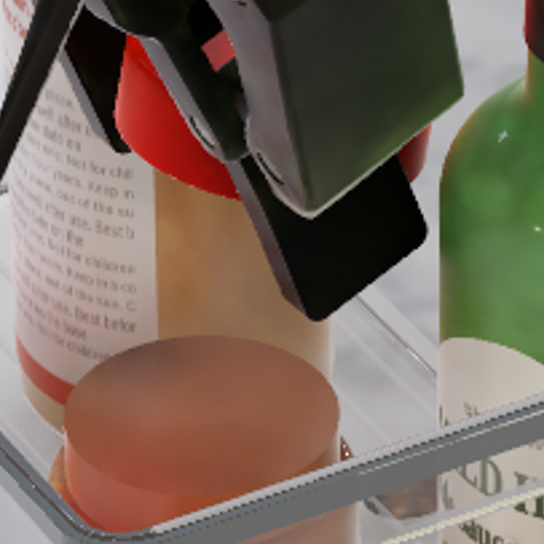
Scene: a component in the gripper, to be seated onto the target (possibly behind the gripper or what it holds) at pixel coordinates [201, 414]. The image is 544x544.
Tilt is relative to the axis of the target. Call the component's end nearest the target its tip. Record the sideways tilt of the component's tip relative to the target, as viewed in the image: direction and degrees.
Left, 9.1°

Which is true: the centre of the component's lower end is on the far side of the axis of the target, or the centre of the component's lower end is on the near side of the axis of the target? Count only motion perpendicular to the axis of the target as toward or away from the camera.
Far side

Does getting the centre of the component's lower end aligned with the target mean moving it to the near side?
Yes

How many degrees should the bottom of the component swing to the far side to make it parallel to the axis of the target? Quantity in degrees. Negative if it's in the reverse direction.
6.3

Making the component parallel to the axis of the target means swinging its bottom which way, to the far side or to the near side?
Far side

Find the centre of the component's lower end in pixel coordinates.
[270, 135]

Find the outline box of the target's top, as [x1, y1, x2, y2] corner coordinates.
[62, 334, 340, 496]

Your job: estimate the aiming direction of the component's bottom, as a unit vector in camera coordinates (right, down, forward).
[-0.15, 0.86, 0.48]

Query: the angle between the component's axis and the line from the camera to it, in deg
63.7

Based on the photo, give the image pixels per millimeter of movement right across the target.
7.0

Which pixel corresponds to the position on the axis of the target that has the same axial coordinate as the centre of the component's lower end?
[194, 181]
